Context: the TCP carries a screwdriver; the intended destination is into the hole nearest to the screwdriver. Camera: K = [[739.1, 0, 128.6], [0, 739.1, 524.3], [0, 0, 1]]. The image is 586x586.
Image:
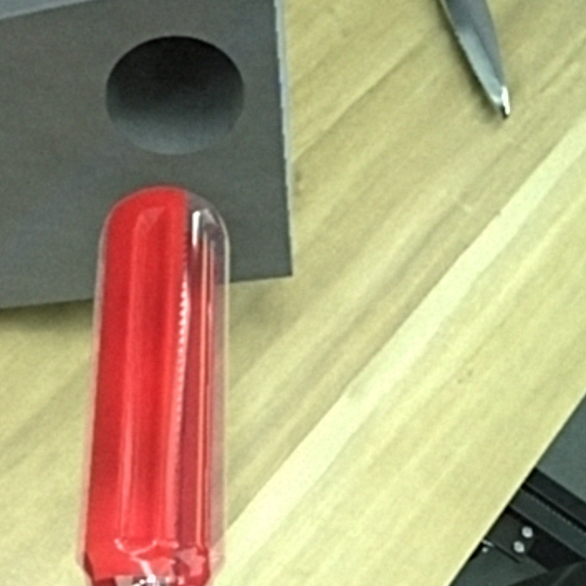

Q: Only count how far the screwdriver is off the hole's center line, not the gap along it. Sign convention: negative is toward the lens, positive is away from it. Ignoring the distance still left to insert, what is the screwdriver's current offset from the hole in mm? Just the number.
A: 7.3
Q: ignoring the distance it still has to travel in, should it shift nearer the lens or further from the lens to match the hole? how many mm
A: nearer the lens, 7.3 mm
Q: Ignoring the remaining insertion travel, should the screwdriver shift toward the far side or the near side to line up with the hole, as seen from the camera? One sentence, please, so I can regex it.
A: It should shift toward the near side.
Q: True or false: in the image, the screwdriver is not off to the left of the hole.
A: False
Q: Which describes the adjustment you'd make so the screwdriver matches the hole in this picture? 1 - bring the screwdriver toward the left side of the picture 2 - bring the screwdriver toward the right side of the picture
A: 2
